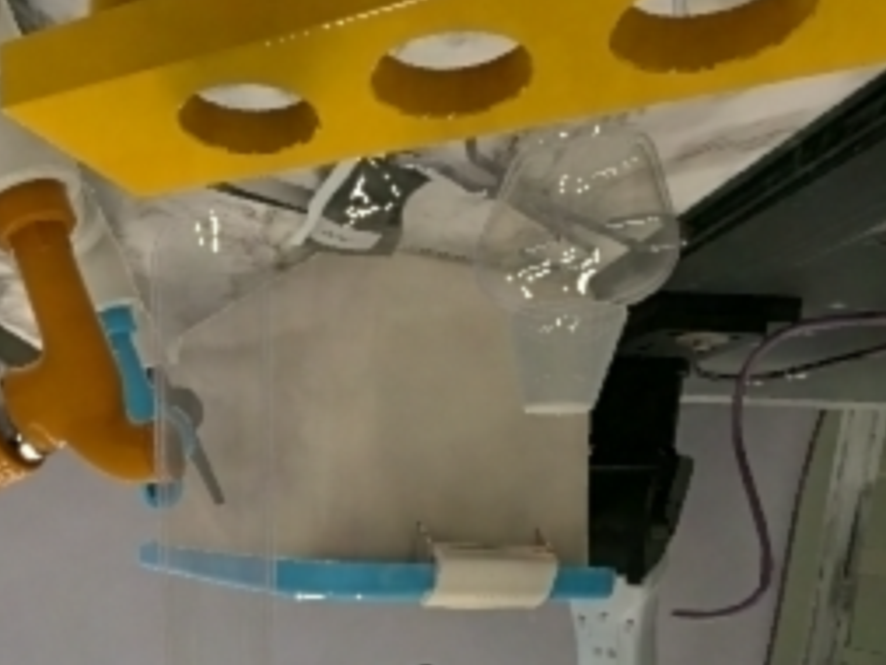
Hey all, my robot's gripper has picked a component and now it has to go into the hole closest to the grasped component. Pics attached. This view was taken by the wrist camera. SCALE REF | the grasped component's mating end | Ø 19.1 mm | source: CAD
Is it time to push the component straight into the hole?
Not yet. Tilt the component's rear end 3.7° left and 2.2° farther from the camera, pivoting on its leading end. Shift the component 5.8 mm right. Then slide it straight in.
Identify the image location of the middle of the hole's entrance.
(248, 122)
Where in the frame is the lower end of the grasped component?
(208, 209)
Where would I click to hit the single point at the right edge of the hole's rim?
(318, 126)
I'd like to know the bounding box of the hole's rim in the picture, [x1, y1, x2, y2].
[178, 85, 317, 152]
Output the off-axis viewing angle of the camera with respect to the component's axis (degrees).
68.4
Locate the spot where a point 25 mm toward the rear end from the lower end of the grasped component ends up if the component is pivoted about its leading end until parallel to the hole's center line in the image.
(203, 370)
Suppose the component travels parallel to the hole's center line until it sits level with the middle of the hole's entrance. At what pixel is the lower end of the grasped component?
(212, 122)
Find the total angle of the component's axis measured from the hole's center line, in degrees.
4.3
